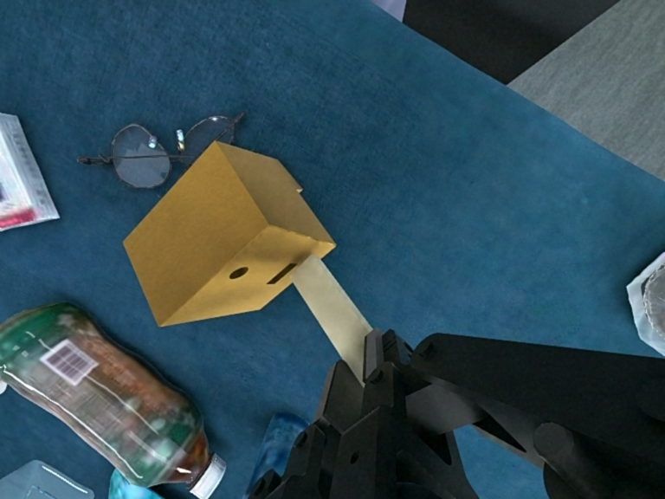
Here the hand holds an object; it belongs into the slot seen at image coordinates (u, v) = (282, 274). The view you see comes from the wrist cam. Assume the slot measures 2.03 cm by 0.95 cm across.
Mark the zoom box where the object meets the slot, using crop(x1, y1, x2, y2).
crop(200, 180, 410, 390)
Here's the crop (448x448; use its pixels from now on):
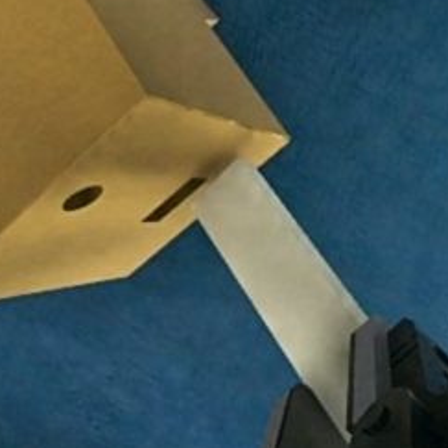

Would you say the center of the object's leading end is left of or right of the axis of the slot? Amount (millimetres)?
13.0 mm right

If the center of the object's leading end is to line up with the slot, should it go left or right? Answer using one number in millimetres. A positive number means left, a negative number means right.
13.0

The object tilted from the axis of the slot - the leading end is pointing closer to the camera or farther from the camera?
Farther

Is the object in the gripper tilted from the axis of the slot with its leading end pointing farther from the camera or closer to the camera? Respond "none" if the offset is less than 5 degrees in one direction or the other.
Farther

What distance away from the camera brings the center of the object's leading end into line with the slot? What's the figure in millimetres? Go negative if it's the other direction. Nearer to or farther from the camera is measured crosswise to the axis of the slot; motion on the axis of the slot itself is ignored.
6.4

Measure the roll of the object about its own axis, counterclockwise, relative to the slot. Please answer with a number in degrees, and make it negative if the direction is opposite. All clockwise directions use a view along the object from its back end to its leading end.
0

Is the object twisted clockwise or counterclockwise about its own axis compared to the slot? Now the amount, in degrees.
0 degrees

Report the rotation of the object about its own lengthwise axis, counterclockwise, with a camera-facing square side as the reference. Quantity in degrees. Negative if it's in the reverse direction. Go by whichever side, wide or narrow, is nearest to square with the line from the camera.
21
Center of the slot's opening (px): (174, 200)
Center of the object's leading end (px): (221, 184)
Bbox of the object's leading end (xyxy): [189, 157, 252, 209]
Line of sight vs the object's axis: 62 degrees
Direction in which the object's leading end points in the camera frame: [-0.55, -0.70, 0.45]
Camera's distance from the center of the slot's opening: 16.8 cm
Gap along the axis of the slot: 5.4 mm
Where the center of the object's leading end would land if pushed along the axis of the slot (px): (210, 168)
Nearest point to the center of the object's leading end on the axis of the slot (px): (184, 216)
